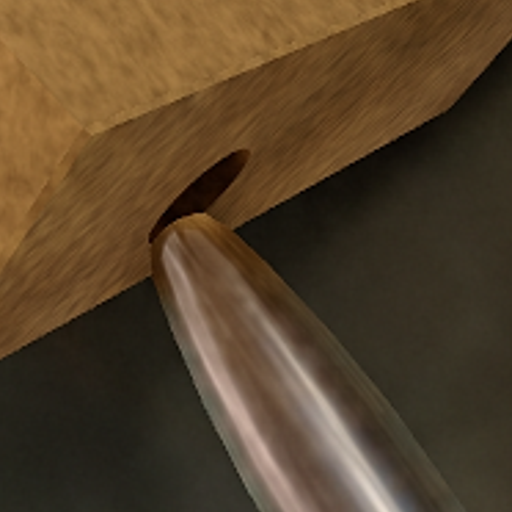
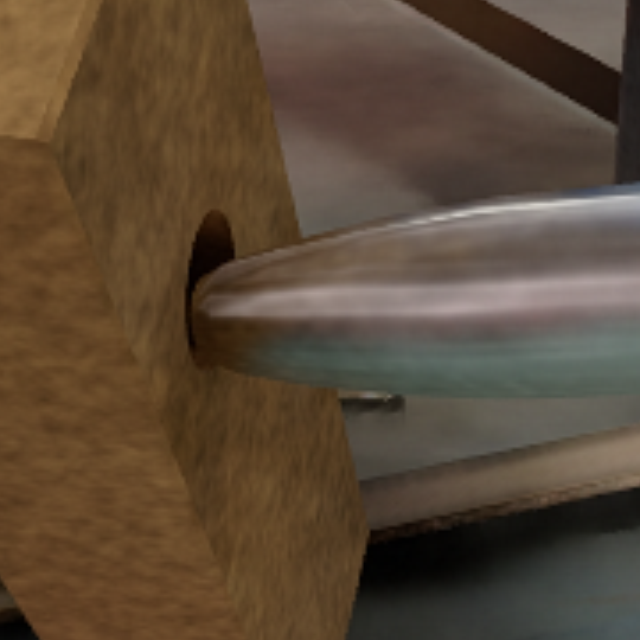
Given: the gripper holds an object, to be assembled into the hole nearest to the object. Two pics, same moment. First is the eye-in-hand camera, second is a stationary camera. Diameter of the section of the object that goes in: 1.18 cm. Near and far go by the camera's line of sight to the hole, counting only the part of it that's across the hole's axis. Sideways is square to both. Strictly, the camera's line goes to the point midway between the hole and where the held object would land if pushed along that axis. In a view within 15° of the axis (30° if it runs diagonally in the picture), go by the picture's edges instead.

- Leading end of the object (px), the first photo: (176,230)
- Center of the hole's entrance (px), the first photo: (199,196)
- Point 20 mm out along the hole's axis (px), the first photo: (351,356)
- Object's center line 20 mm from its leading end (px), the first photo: (291,407)
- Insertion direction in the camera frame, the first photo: [-0.63, -0.70, 0.34]
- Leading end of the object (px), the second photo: (204,319)
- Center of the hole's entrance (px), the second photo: (211,291)
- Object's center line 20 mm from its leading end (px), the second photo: (446,305)
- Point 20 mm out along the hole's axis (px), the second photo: (461,315)
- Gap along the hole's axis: 0.6 mm
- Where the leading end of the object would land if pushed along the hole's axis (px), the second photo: (196,318)
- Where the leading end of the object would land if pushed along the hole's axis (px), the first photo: (172,225)
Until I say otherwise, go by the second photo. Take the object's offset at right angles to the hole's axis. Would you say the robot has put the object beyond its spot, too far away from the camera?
No
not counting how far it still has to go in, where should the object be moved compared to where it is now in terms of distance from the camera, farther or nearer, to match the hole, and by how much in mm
farther, 3.3 mm
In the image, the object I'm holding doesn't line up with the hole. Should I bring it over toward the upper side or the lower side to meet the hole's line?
upper
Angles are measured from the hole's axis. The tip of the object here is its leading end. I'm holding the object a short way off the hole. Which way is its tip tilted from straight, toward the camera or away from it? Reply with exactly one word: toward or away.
away
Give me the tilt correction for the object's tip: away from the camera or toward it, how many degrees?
Toward the camera, 12.2°
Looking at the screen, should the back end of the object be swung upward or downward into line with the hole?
downward
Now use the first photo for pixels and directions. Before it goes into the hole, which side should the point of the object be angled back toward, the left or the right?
It should be angled back toward the left.
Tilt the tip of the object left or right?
Left
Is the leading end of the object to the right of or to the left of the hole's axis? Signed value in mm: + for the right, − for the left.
-3.8
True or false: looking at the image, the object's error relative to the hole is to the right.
False
